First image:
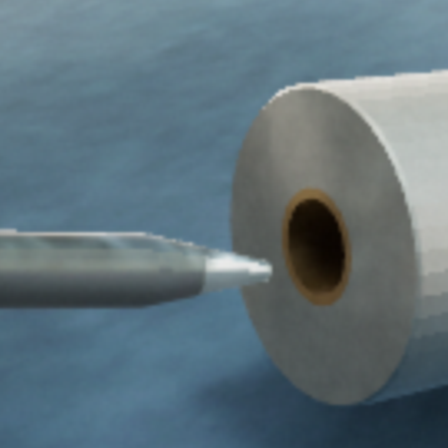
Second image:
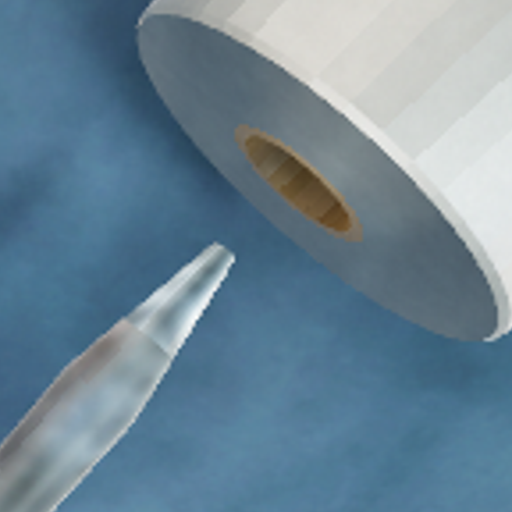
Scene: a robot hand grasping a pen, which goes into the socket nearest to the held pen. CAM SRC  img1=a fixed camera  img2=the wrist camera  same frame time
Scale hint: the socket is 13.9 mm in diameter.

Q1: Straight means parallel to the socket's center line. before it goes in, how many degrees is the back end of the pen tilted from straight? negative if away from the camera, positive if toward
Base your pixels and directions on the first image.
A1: +5°

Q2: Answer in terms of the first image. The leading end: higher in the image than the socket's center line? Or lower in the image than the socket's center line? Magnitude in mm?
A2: lower, 2 mm

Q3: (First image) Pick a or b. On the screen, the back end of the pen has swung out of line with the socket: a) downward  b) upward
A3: b

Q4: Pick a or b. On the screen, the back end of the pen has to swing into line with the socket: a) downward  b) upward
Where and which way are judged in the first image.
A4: a
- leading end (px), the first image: [265, 270]
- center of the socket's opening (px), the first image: [315, 247]
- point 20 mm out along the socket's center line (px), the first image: [194, 266]
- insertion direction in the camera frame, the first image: [0.82, -0.12, 0.56]
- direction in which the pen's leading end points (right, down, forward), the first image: [0.78, 0.03, 0.62]
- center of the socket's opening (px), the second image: [296, 184]
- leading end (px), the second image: [224, 251]
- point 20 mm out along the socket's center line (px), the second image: [148, 325]
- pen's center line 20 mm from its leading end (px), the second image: [102, 391]
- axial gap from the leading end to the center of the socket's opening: 9 mm
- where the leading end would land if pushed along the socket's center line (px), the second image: [291, 187]
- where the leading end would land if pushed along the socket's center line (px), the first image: [317, 261]
